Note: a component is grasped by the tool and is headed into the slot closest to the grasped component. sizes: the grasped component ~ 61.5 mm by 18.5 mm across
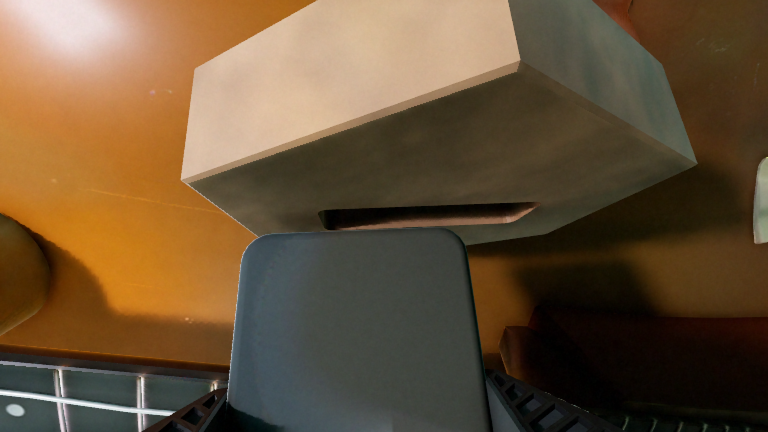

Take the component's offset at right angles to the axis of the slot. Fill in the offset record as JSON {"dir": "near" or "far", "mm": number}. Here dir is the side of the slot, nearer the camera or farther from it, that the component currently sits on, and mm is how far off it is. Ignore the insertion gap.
{"dir": "near", "mm": 5}

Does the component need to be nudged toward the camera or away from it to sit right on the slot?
Away from it

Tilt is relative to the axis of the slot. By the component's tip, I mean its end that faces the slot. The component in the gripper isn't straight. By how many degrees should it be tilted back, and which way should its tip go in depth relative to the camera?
4°, tip toward the camera

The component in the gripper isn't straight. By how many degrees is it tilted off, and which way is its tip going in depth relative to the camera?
4°, tip away from the camera

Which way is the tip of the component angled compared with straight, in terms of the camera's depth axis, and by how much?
Away from the camera, 4°

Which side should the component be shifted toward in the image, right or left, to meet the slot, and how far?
Right, 22 mm

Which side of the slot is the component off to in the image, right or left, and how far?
Left, 22 mm

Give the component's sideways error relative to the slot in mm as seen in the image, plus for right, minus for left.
-22 mm
